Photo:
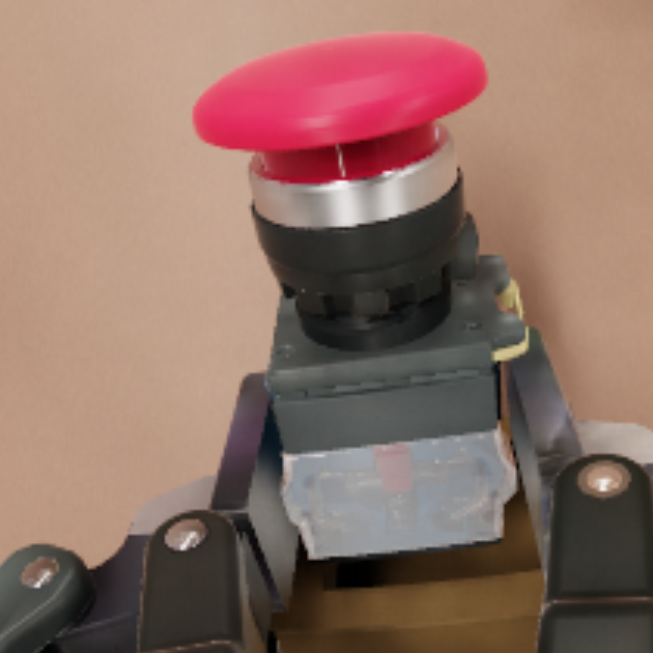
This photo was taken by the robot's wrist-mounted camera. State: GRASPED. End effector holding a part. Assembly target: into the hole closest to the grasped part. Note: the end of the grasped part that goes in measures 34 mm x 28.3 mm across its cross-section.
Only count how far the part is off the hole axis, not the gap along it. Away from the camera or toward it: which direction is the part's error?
Away from the camera.
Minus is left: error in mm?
-5.3 mm
